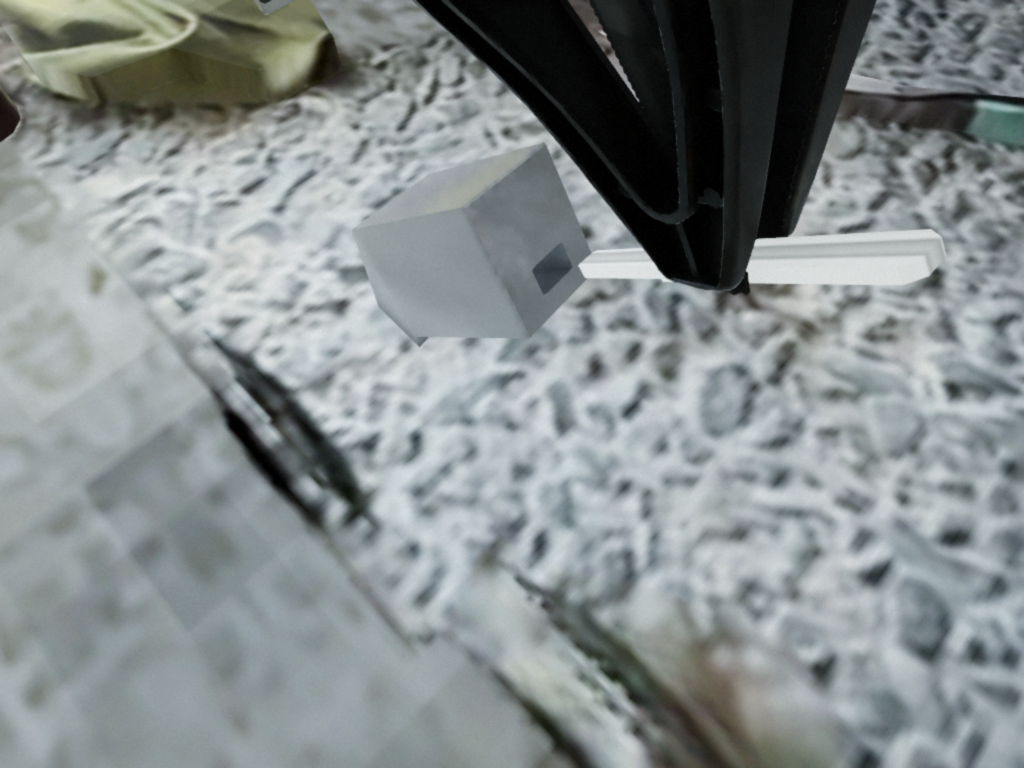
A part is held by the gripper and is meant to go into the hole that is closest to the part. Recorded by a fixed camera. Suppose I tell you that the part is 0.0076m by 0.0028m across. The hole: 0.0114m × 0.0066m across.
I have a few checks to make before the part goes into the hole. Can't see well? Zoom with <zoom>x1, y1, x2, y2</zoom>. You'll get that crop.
<zoom>490, 160, 710, 380</zoom>
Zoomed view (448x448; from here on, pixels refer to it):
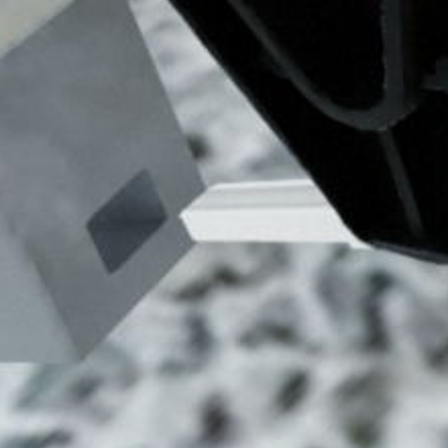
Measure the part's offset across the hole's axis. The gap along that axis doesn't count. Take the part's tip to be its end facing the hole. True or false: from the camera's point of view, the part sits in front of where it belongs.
True
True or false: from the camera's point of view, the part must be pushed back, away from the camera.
True
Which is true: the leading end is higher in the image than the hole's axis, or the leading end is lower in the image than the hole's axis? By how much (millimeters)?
0 mm
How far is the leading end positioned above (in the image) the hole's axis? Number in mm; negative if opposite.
0
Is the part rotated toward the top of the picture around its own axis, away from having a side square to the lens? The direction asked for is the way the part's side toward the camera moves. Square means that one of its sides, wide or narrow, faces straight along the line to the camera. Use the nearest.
no
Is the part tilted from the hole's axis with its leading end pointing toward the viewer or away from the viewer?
away
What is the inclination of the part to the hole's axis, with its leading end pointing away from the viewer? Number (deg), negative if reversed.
14.0
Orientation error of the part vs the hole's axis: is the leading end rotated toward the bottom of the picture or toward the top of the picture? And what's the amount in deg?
up, 2.2°
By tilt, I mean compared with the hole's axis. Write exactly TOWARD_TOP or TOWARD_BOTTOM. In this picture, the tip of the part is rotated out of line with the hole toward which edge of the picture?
TOWARD_TOP
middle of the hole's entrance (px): [127, 221]
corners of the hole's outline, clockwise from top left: [84, 223], [145, 165], [168, 218], [110, 277]
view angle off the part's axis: 36.5°
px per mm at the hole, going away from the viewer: 6.4
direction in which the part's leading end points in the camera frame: [-0.50, -0.14, 0.85]
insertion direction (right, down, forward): [-0.69, -0.06, 0.72]
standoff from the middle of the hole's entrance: 12 mm
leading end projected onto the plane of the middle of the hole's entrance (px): [109, 220]
